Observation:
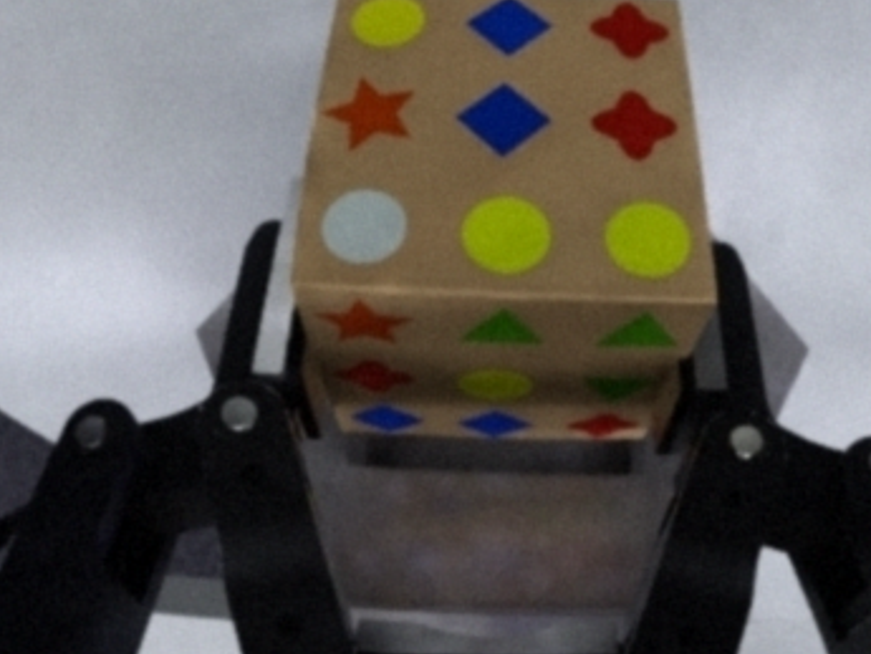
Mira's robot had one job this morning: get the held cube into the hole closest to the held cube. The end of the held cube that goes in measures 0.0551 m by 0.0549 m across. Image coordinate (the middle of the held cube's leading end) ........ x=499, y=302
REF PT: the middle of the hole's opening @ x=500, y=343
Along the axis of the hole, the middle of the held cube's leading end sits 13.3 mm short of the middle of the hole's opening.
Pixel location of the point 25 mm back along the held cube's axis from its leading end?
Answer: x=500, y=233
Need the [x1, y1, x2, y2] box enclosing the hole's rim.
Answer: [344, 229, 649, 475]
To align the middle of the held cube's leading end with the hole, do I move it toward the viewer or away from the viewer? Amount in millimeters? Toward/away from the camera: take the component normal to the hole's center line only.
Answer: 1 mm toward
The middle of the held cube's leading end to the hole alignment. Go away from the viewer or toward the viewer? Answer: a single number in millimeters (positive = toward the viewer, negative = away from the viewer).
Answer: 1
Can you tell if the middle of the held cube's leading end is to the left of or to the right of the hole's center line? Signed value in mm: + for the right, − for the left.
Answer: 0
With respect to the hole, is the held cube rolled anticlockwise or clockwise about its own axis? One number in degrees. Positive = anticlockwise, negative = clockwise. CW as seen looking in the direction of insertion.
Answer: 1
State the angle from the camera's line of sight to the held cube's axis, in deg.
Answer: 27
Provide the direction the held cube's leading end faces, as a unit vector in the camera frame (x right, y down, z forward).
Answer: [-0.05, 0.53, 0.85]
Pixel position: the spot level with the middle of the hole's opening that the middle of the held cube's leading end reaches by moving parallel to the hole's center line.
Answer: x=499, y=340
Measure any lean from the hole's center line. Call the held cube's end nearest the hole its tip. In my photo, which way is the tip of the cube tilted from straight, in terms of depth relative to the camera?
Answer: Away from the camera
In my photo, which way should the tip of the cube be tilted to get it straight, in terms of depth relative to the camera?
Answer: Toward the camera
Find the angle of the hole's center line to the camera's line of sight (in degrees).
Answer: 32
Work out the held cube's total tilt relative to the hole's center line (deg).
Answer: 8
